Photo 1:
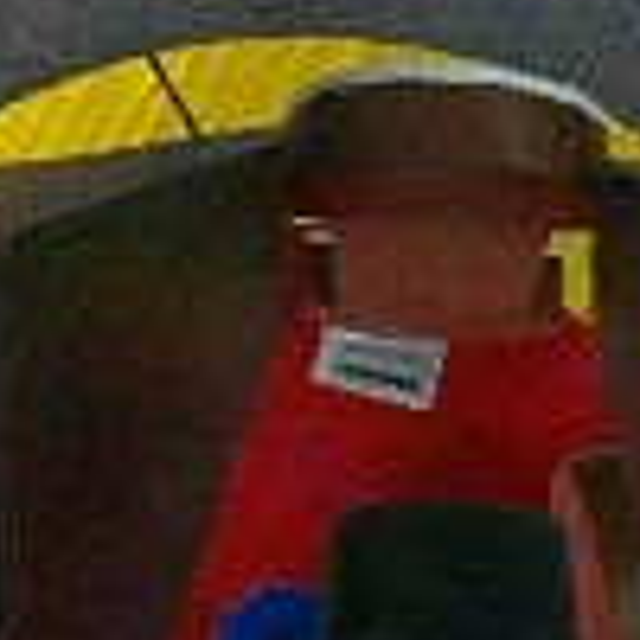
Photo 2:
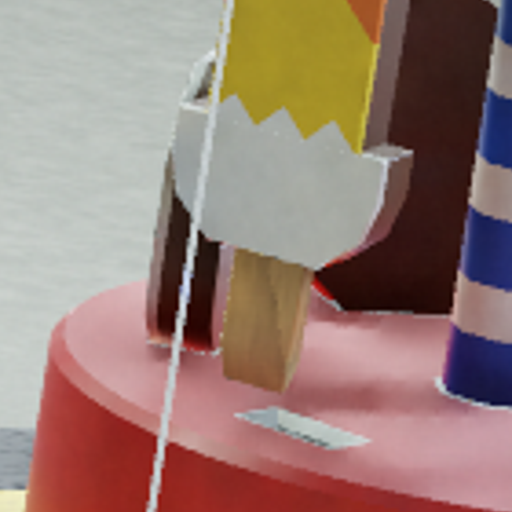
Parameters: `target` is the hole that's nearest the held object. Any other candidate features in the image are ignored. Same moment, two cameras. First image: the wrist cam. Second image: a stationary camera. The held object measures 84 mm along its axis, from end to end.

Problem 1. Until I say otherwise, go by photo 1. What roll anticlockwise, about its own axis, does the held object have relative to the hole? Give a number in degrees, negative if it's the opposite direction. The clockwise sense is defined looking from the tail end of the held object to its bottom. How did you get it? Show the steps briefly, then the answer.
Across its bottom, its midline runs from (393, 331) to (462, 335)
Matched to the hole, that would run from (394, 324) to (461, 342)
So it's rolled about 12° anticlockwise
Answer: 12
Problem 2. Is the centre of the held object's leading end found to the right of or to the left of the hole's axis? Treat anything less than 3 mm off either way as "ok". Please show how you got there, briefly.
Bottom at (428, 333), hole at (378, 362)
Gap along the axis ≈ 4.1 mm
Pushed straight in, it lands at (426, 340)
Its miss has a component of 47.9 px to the right
Scale that way ≈ 8.6 px/mm
Offset = 47.9 / 8.6 = 5.6 mm
Answer: Right
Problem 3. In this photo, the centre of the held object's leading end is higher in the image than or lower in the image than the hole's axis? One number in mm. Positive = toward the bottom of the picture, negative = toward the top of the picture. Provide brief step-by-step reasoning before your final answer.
Bottom at (428, 333), hole at (378, 362)
Gap along the axis ≈ 4.1 mm
Pushed straight in, it lands at (426, 340)
Its miss has a component of 22.1 px toward the top of the picture
Scale that way ≈ 8.51 px/mm
Offset = 22.1 / 8.51 = 2.6 mm
Answer: -2.6
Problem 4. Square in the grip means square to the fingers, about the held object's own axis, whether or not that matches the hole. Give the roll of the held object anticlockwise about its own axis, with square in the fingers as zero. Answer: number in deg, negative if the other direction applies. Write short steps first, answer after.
Across its bottom, its midline runs from (393, 331) to (462, 335)
Square in the fingers, that would run from (393, 331) to (462, 335)
So it's rolled about 0°
Answer: 0
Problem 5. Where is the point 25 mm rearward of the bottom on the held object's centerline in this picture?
(433, 285)
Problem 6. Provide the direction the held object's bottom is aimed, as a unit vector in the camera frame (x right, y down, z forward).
[-0.03, 0.29, 0.96]
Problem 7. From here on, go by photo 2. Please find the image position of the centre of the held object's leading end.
(254, 385)
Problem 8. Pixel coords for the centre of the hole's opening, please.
(303, 428)
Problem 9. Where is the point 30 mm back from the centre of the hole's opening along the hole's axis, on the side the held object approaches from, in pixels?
(343, 171)
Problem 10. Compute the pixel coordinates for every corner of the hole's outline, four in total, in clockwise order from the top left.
(246, 416), (278, 410), (360, 440), (327, 446)
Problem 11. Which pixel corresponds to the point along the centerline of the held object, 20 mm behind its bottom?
(282, 214)
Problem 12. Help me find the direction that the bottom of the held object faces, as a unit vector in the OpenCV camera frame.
[-0.15, 0.96, 0.23]
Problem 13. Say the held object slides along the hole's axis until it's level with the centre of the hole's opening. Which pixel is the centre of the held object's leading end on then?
(248, 420)
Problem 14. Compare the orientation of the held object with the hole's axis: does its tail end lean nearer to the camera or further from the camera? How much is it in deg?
1° nearer
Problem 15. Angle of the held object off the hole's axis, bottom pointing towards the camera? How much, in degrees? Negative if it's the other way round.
-1
